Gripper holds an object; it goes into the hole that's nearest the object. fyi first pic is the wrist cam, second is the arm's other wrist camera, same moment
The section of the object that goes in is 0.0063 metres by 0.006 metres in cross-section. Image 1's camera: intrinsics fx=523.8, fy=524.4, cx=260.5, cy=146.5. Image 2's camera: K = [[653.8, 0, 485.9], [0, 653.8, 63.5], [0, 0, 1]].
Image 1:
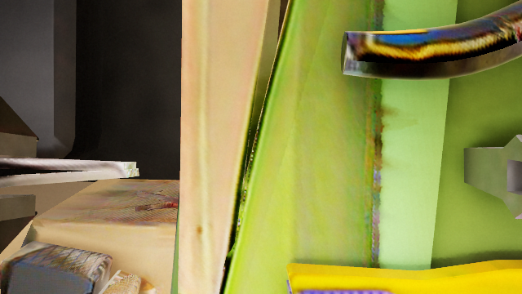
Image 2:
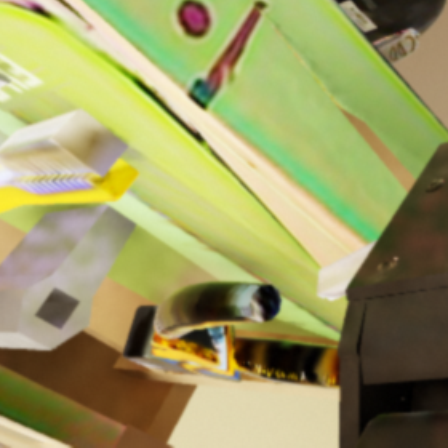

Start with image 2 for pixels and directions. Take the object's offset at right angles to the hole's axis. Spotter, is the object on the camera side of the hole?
No

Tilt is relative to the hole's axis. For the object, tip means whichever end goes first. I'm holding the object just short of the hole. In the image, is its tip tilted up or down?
Down

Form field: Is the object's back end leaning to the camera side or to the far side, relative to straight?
The back end leans 8° to the far side.

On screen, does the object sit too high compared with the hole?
Yes

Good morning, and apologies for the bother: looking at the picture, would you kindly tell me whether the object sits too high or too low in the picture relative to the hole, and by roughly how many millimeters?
Too high, by 4.0 mm
